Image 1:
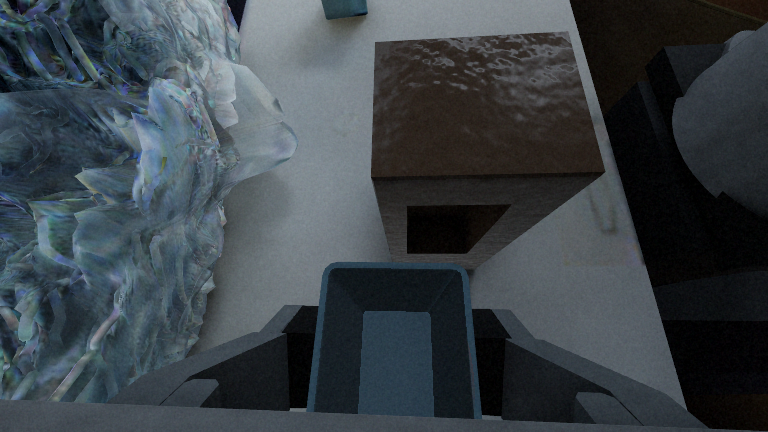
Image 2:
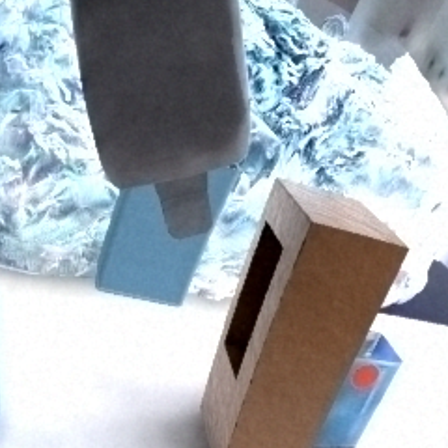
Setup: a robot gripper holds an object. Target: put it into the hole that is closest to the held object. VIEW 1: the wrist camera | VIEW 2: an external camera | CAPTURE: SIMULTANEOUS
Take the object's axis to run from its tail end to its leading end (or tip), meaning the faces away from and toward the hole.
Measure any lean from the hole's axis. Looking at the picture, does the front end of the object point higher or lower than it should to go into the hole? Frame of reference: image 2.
lower
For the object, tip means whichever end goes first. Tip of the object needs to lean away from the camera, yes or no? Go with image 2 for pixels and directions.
No
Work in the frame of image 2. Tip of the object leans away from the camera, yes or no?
Yes
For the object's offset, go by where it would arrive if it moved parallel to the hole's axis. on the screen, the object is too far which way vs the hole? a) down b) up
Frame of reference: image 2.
b
